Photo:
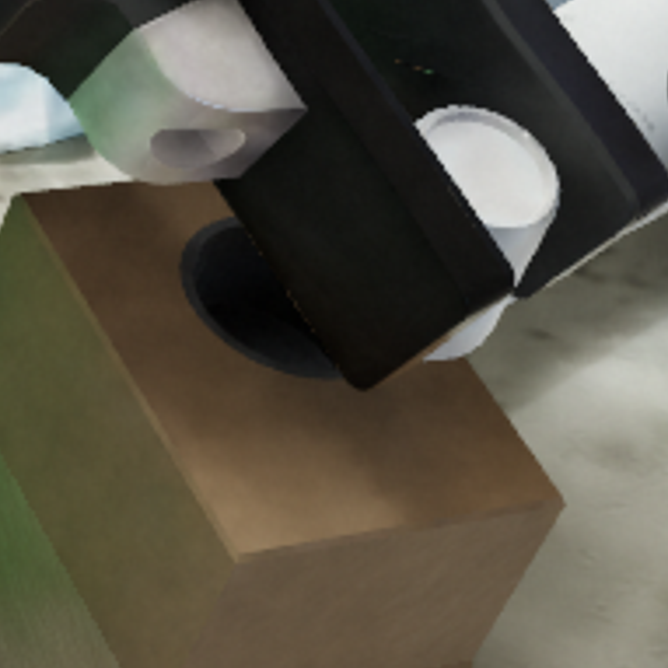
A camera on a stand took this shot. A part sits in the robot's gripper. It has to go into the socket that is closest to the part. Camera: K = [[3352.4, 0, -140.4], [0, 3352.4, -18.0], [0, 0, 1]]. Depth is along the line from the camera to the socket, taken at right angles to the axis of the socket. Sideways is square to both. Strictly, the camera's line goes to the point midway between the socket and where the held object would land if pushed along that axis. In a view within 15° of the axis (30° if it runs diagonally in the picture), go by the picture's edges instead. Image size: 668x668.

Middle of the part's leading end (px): (406, 286)
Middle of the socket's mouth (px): (289, 295)
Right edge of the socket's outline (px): (382, 343)
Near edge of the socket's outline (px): (257, 354)
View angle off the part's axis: 44°
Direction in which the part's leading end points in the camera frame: [-0.26, 0.64, 0.72]
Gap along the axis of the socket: 6 mm
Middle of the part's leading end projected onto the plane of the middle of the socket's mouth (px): (384, 328)

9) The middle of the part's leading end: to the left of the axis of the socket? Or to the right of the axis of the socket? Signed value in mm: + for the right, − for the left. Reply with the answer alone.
10

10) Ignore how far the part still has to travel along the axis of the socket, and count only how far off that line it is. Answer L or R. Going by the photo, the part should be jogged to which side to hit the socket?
L

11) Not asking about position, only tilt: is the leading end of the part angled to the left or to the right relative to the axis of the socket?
Left

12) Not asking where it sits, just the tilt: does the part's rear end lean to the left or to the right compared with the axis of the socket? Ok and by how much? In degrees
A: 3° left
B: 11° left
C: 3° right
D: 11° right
C

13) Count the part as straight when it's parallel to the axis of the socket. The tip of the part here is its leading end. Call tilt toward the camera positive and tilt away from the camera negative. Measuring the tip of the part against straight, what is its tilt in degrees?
-8°
